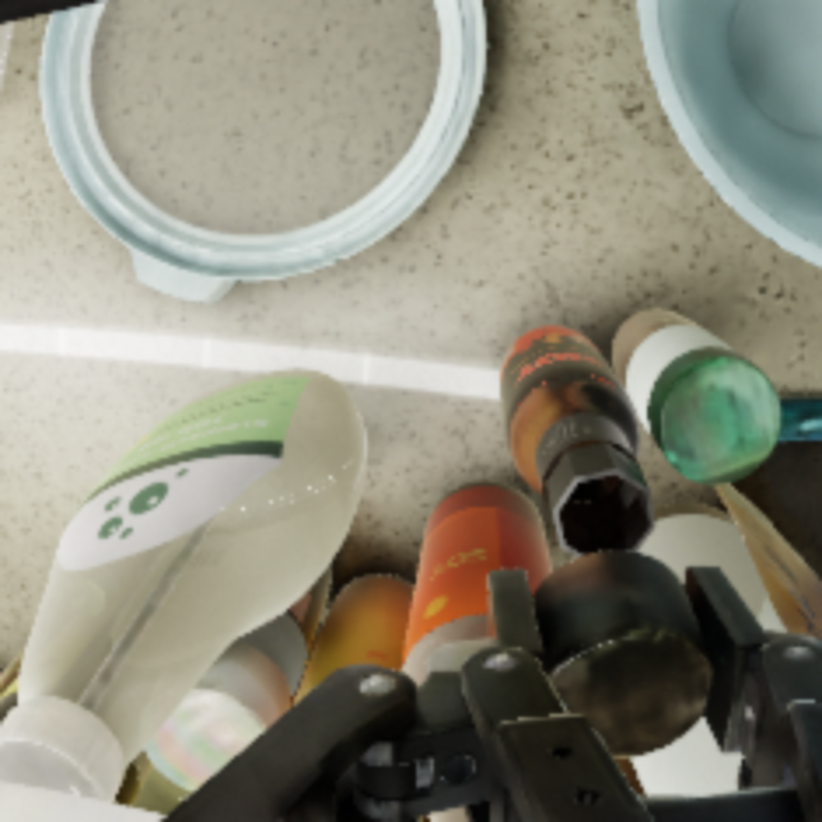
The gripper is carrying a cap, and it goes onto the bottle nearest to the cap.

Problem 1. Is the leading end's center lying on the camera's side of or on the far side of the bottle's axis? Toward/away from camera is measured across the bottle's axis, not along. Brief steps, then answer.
Leading end at (606,616), bottle at (604,518)
Gap along the axis ≈ 55.5 mm
Pushed straight on, it lands at (577,510)
Its miss has a component of 15.8 px towards the camera
Scale that way ≈ 3.46 px/mm
Offset = 15.8 / 3.46 = 4.6 mm
=> Camera's side
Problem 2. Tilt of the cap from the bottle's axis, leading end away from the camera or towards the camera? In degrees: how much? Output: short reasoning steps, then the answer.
Leading end at (606,616)
20 mm back along its center line: (622,684)
If it were straight, that would be at (621,671)
The difference has a component of 13.9 px away from the camera
At about 4.37 px/mm, that's 13.9 / 4.37 = 3.2 mm
Its back end leans asin(3.2 / 20) = 9° that way, so its leading end points towards the camera
=> Towards, 9°
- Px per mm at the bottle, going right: 3.8
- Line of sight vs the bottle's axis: 25°
